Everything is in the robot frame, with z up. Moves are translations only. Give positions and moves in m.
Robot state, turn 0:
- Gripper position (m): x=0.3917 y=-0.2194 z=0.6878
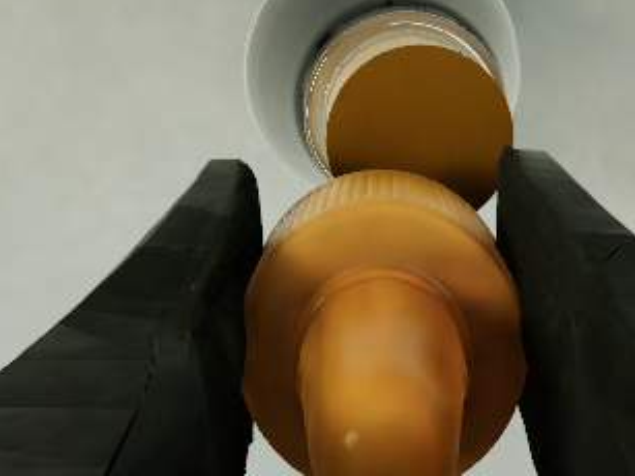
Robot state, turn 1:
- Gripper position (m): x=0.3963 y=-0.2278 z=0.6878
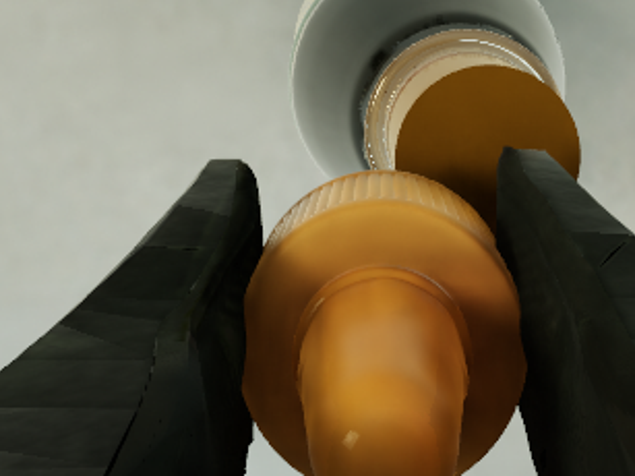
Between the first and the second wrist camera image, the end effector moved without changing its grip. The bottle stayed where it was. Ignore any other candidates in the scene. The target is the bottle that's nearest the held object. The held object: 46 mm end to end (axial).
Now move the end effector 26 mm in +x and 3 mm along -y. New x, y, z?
x=0.4223 y=-0.2308 z=0.6878
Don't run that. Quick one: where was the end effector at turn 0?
x=0.3917 y=-0.2194 z=0.6878
